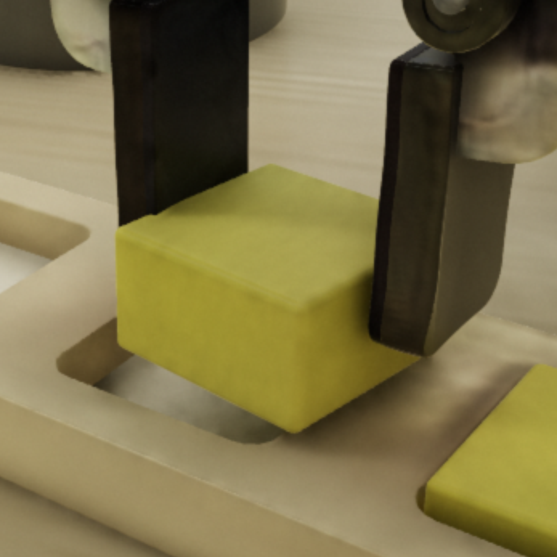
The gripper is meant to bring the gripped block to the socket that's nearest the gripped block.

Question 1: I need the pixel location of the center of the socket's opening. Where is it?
(225, 344)
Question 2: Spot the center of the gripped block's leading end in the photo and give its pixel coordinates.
(279, 346)
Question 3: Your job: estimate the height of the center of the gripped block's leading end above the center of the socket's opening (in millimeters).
1
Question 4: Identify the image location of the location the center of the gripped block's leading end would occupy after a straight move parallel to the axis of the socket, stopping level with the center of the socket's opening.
(279, 356)
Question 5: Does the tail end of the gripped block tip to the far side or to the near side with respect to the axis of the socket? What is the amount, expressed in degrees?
1° to the far side
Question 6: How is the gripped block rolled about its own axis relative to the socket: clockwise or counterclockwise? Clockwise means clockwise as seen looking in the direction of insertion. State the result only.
Clockwise
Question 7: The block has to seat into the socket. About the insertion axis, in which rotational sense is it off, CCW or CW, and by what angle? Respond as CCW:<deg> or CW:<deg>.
CW:10
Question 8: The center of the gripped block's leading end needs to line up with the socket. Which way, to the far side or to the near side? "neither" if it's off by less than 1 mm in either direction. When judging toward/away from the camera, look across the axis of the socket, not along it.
Far side
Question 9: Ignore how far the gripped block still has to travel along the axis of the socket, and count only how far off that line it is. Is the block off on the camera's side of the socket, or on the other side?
the camera's side
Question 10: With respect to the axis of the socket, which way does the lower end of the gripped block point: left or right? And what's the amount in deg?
0°
